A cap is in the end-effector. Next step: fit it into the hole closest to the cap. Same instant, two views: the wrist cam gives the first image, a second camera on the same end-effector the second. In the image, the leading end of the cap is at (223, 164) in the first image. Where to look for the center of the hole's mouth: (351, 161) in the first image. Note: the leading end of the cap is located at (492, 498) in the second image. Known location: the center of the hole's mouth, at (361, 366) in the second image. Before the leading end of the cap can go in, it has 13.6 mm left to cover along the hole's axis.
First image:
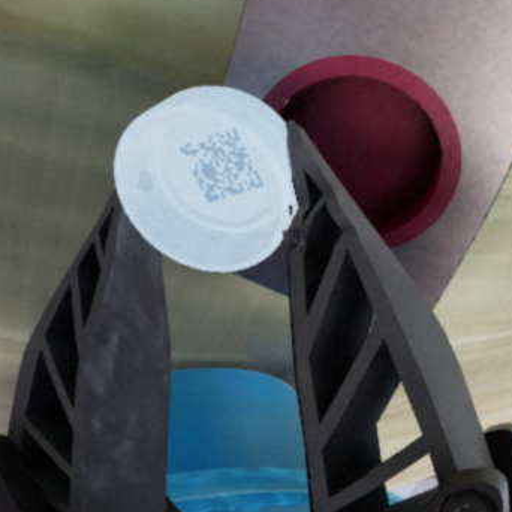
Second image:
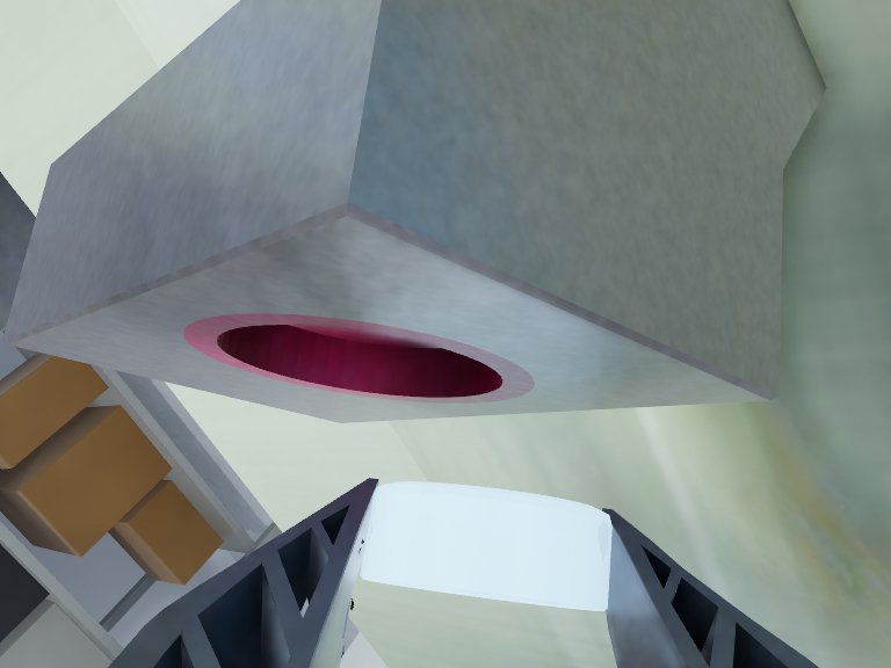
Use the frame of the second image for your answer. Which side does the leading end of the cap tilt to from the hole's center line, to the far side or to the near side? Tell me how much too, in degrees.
1° to the far side
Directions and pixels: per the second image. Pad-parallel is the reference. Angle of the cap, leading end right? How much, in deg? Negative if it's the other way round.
0
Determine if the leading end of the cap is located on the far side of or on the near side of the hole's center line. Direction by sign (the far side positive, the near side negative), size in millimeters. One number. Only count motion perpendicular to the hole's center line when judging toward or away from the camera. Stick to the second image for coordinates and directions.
+10.9
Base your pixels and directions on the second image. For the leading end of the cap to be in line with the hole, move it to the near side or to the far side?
Near side
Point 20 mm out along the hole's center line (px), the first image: (332, 207)
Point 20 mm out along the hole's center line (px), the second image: (336, 526)
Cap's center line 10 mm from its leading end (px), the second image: (484, 574)
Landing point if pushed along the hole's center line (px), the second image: (502, 400)
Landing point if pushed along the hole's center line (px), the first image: (247, 140)
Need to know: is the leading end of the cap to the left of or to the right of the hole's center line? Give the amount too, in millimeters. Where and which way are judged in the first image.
22.1 mm left
